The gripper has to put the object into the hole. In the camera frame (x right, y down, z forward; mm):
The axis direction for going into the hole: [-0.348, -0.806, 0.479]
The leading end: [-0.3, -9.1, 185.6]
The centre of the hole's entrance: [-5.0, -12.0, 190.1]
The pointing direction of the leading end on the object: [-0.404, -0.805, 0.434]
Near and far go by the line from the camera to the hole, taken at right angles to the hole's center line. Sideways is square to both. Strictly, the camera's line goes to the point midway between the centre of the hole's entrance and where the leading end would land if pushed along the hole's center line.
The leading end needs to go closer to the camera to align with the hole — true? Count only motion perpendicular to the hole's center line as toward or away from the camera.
No

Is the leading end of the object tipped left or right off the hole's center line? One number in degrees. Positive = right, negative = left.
-2.9

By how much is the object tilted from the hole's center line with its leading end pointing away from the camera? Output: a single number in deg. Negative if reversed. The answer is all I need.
-2.9

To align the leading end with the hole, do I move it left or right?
Left
